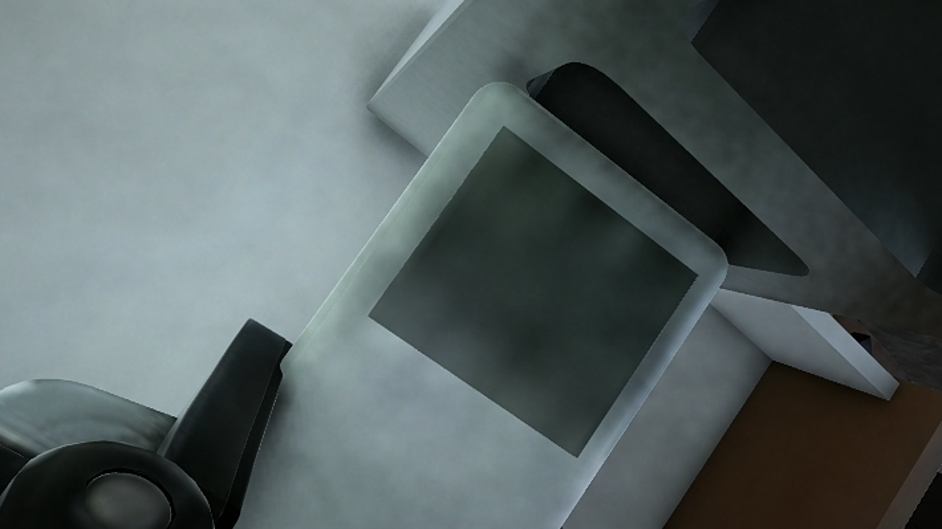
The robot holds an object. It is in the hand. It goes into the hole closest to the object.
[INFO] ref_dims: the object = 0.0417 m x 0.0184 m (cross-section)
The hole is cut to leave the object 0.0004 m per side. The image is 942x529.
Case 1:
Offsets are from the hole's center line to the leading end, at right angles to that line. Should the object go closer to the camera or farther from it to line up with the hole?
Closer
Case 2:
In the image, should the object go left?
No
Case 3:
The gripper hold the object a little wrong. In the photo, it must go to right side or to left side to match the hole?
Right side
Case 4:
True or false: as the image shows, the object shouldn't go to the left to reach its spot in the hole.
True
